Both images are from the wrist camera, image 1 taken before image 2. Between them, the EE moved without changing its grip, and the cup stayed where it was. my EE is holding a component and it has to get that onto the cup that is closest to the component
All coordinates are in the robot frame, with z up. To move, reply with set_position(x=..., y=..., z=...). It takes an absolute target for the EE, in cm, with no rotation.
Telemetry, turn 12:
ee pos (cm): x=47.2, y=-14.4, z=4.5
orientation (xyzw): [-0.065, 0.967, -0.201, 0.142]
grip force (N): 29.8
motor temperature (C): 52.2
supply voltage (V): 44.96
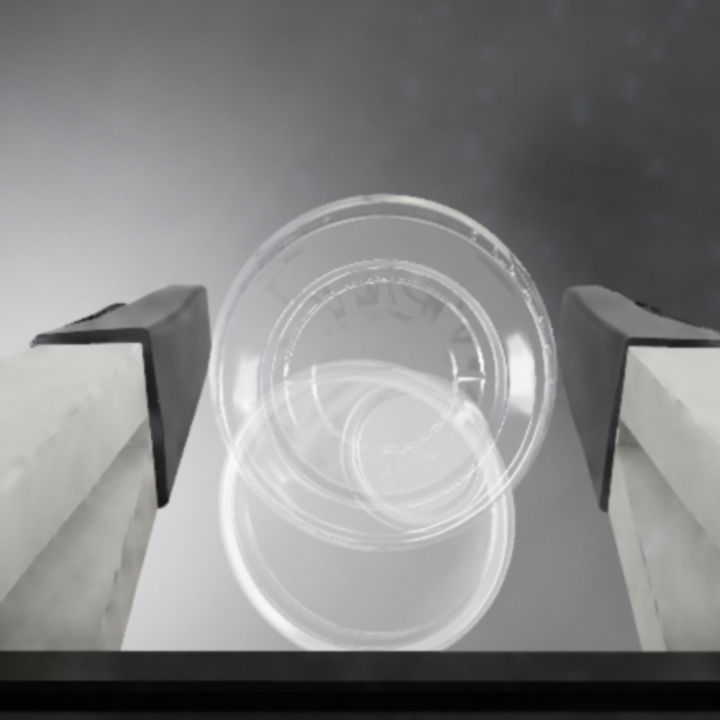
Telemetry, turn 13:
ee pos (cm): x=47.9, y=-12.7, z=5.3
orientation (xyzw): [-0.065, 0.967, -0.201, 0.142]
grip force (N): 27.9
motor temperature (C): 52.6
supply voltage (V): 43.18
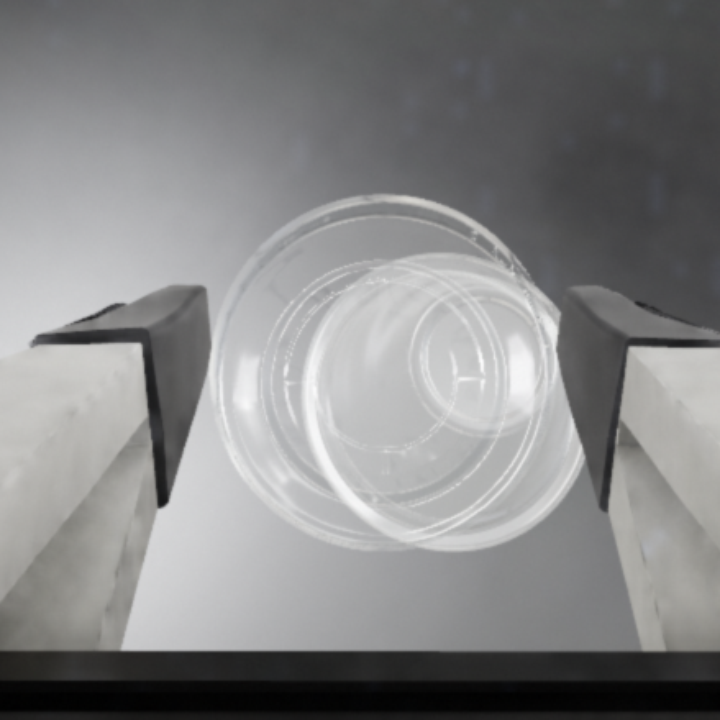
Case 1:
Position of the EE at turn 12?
x=47.2, y=-14.4, z=4.5
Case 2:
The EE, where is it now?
x=47.9, y=-12.7, z=5.3
